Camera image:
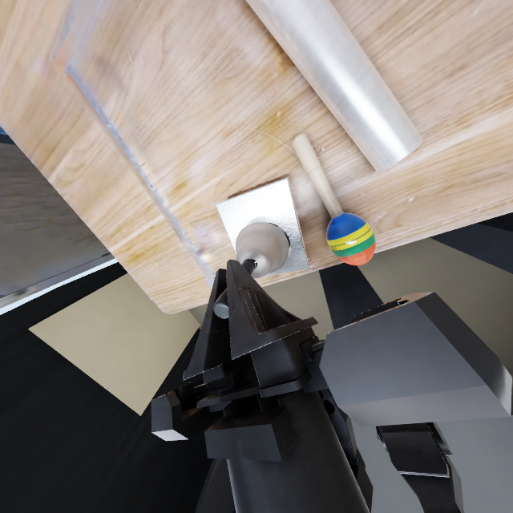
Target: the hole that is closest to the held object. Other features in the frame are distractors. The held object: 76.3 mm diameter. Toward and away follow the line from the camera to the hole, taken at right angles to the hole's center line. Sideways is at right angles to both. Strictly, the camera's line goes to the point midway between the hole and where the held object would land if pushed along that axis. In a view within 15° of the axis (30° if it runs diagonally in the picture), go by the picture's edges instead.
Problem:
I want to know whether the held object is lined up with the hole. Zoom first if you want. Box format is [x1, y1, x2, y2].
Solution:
[180, 200, 350, 370]
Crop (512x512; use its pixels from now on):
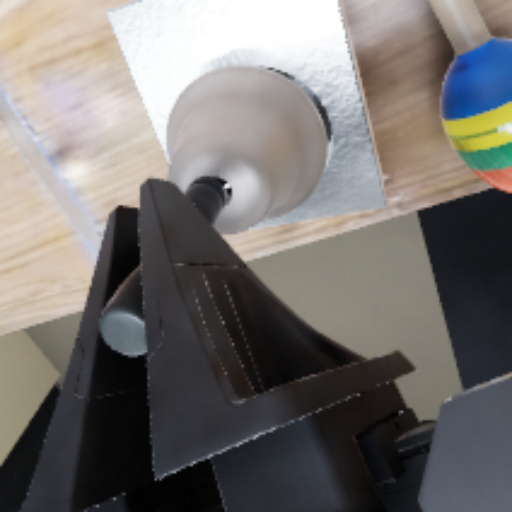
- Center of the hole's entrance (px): (256, 140)
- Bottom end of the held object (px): (244, 146)
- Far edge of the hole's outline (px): (229, 197)
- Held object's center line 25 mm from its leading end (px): (231, 166)
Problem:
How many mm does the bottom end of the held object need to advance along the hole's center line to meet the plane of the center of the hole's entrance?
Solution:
Unclear at this size: roughly 19 to 45 mm. A closer look would settle it.
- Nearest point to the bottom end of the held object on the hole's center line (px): (247, 159)
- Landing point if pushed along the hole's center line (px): (253, 128)
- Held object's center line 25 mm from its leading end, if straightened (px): (233, 170)
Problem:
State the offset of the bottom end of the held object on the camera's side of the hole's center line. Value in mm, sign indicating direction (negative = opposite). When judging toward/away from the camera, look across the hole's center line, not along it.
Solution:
5.4
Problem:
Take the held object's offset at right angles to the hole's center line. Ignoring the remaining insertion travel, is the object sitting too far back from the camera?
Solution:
No.
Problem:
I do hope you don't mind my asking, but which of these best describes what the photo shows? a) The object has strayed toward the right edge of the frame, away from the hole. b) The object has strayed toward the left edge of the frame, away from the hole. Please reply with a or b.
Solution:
b
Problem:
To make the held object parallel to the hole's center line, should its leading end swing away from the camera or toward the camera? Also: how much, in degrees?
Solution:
Toward, 3 degrees
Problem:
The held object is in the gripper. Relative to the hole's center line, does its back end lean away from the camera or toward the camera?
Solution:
Toward
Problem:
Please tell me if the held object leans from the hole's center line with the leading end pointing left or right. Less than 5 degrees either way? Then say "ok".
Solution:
ok
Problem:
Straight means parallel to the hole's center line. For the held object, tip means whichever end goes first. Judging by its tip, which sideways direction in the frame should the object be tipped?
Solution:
Left
